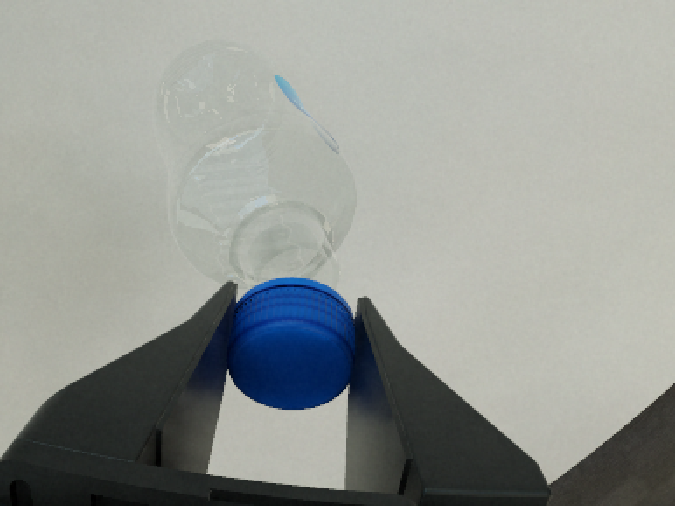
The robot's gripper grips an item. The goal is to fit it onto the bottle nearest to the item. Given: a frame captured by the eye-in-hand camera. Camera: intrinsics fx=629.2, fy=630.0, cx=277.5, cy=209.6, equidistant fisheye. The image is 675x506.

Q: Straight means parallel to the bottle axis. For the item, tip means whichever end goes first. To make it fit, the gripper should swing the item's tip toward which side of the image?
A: Left

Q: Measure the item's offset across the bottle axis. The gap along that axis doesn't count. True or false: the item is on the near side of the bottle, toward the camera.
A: True

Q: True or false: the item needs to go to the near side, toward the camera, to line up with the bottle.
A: False

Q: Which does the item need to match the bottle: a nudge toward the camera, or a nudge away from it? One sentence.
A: It needs a nudge away from the camera.

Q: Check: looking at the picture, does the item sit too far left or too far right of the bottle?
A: Too far left

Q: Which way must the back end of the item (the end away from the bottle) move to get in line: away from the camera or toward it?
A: Away from the camera

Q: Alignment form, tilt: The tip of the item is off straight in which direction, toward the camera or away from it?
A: The tip is off straight by 6° away from the camera.
